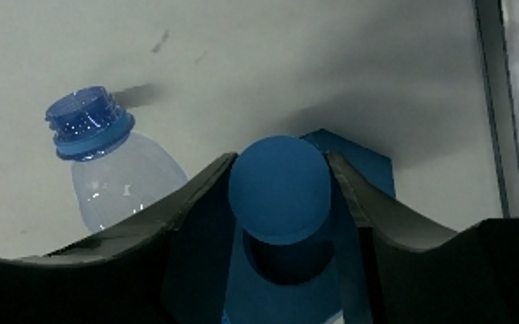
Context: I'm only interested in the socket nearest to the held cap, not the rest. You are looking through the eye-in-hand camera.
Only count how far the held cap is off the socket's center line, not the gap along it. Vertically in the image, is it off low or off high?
High
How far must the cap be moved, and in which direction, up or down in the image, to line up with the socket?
8.5 mm down
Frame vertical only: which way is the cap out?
Toward the top
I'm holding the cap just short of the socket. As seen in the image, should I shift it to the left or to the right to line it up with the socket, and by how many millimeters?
To the left, 3.6 mm
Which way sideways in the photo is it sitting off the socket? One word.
right
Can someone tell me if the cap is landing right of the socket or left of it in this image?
It's landing right of it.
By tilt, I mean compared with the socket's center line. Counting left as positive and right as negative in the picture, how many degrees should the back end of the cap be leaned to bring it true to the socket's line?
11°
